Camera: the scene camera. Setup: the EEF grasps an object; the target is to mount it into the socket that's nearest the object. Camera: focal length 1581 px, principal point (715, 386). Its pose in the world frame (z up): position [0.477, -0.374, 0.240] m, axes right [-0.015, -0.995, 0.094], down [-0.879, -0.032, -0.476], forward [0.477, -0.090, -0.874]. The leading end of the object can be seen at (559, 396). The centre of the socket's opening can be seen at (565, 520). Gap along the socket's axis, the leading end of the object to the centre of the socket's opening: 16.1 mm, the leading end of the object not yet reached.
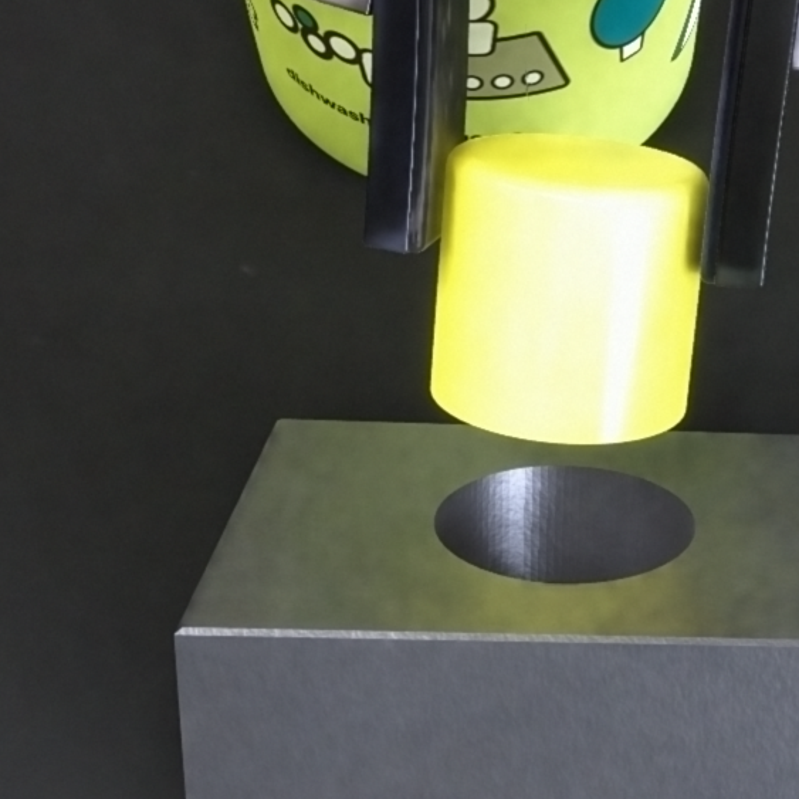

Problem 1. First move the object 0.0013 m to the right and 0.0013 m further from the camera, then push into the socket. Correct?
Not yet. That move goes the wrong way. Swing the object's rear end 3° to the left and 2° nearer to the camera, pivoting on its leading end. Move the object 0.0013 m to the right and 0.0013 m nearer to the camera. Then guide it straight in.

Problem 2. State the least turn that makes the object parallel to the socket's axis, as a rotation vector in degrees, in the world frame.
[-2, -2, 2]

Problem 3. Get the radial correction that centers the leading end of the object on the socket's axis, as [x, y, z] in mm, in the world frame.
[-1.0, -1.3, 0.8]

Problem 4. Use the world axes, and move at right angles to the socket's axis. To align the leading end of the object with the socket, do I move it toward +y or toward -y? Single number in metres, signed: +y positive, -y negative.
-0.0013
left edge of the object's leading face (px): (431, 386)
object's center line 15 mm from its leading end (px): (570, 277)
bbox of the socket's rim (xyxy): [434, 465, 695, 583]
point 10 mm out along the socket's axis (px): (568, 446)
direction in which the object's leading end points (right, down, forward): [-0.12, 0.94, 0.33]
